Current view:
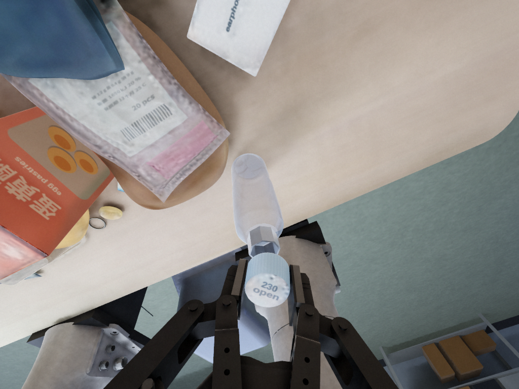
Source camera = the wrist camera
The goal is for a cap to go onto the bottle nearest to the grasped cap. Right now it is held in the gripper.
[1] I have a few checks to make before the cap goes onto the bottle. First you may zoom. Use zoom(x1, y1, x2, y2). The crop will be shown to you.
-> zoom(230, 210, 340, 320)
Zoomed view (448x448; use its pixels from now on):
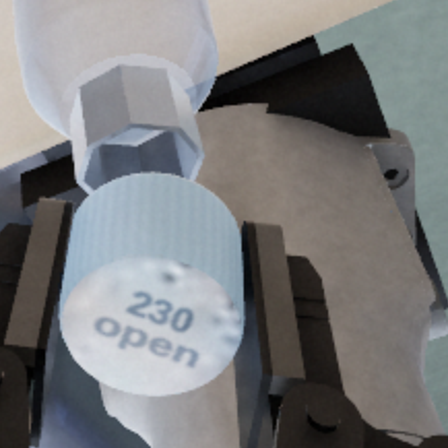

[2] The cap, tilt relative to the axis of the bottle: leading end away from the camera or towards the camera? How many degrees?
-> Away, 14°

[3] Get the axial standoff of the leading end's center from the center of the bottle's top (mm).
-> 21.9 mm

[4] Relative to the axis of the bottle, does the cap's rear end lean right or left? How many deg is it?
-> Left, 9°

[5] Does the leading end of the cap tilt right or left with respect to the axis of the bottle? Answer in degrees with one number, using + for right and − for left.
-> 9

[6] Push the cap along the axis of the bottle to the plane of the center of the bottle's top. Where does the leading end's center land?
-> x=138, y=158

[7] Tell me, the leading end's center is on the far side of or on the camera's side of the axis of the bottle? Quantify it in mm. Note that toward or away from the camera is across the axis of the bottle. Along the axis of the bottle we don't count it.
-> Camera's side, 3.4 mm

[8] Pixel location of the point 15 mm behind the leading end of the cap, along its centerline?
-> x=151, y=298

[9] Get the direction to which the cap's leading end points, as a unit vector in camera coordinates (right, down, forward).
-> [0.07, -0.36, 0.93]

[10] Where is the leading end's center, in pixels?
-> x=154, y=242

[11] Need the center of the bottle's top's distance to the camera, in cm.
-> 20.5 cm

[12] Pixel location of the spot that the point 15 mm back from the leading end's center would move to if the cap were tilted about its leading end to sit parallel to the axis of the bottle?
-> x=167, y=310

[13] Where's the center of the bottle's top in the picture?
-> x=140, y=168
